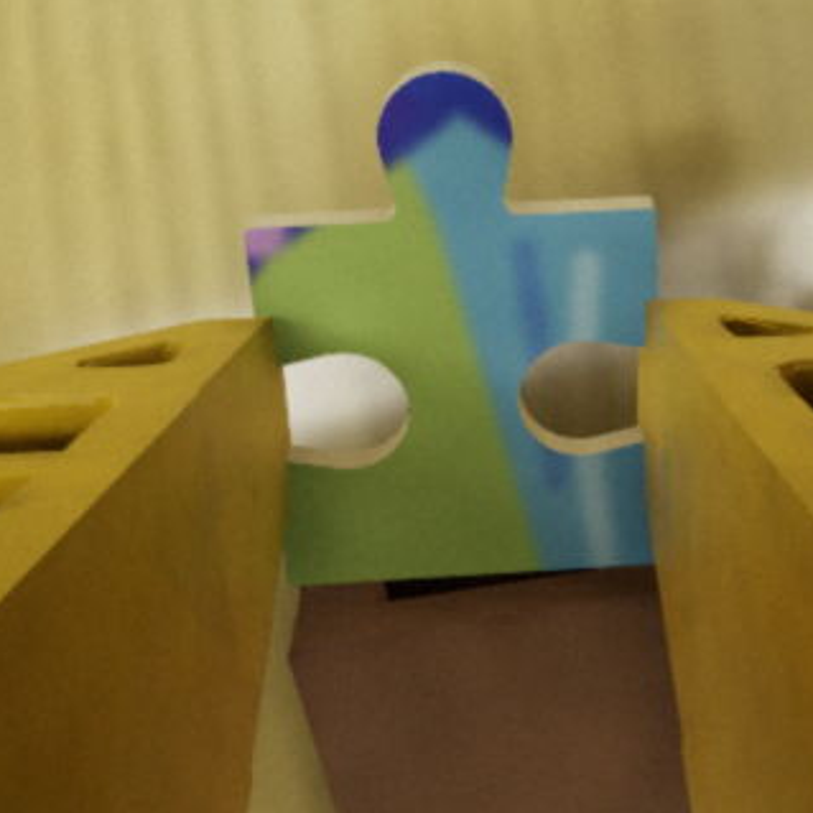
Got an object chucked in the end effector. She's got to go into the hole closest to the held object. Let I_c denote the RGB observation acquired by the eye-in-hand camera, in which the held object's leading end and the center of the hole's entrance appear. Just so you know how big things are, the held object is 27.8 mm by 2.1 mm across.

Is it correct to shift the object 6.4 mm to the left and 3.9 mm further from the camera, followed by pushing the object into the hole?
Not yet. That move goes the wrong way. Swing the object's tail end 7.3° to the left and 3.0° nearer to the camera, pivoting on its leading end. Move the object 6.4 mm to the right and 3.9 mm further from the camera. Then push it straight in.
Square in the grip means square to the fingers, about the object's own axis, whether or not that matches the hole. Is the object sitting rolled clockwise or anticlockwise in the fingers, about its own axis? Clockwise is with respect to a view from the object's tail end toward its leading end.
clockwise
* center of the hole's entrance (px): (560, 558)
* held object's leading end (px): (476, 565)
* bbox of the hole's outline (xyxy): [375, 514, 746, 603]
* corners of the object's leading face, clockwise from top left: (292, 567), (659, 545), (662, 563), (288, 586)
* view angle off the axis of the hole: 47.7°
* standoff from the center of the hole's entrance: 5.0 mm
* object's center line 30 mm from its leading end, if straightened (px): (395, 221)
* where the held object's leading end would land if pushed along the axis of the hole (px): (488, 615)
